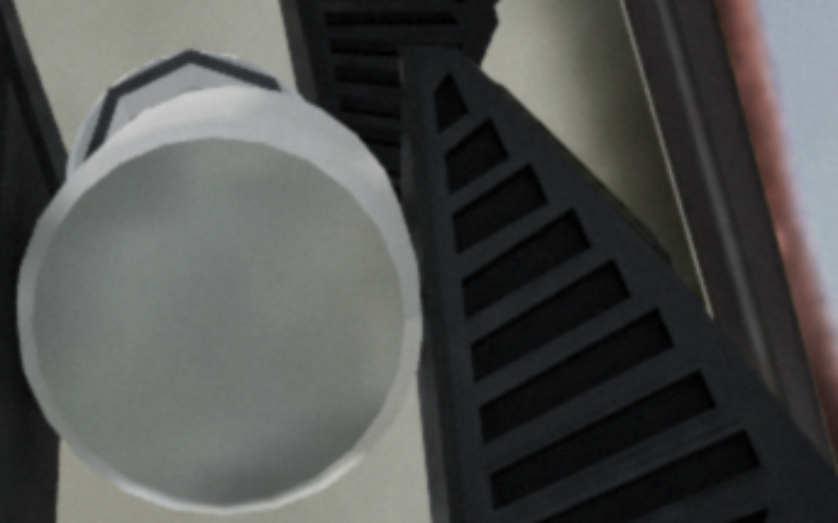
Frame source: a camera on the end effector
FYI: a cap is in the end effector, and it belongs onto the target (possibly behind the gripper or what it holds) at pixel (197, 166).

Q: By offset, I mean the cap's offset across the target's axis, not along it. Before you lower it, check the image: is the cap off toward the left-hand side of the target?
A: No

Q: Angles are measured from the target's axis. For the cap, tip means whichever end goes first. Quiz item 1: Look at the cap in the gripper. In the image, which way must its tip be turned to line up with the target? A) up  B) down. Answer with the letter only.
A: B

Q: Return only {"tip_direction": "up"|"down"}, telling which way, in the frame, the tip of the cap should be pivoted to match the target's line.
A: {"tip_direction": "down"}

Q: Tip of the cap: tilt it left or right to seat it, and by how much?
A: Left by 3°

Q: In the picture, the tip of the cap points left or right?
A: right

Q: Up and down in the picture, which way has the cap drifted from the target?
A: Down

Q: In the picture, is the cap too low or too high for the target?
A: It's too low in the picture.

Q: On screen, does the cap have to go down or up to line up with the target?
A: Up
